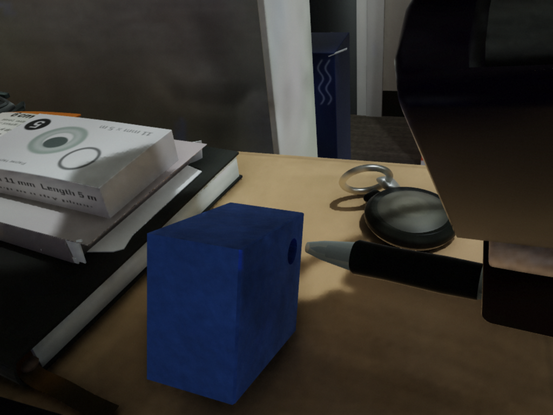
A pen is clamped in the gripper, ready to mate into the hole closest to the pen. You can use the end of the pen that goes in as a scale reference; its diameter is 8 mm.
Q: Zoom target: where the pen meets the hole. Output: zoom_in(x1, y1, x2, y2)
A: zoom_in(260, 180, 400, 320)
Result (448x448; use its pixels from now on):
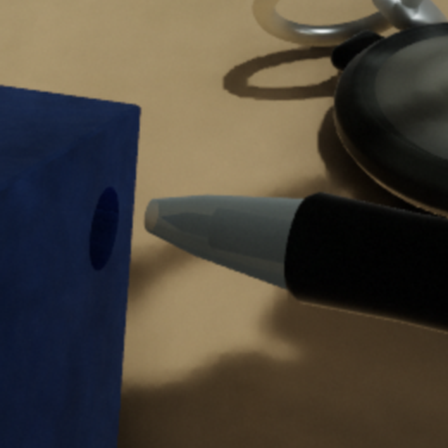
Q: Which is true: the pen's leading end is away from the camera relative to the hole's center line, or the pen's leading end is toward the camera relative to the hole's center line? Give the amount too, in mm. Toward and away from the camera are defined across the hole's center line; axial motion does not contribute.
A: away, 7 mm
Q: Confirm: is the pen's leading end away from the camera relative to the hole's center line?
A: yes
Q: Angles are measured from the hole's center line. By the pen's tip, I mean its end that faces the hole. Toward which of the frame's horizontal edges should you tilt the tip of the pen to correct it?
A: Toward the bottom edge
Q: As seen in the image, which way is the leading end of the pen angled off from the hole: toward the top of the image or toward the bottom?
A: top
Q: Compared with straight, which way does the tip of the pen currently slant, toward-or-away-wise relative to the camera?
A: Away from the camera
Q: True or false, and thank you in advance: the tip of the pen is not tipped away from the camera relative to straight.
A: False
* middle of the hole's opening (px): [104, 228]
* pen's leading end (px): [151, 215]
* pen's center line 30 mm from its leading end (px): [428, 270]
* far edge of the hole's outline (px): [117, 230]
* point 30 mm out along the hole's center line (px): [398, 279]
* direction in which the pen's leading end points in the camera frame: [-0.87, -0.14, 0.47]
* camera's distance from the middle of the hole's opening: 16.3 cm
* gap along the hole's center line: 3 mm
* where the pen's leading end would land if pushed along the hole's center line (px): [129, 211]
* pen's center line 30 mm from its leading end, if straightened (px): [436, 263]
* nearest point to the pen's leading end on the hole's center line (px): [127, 232]
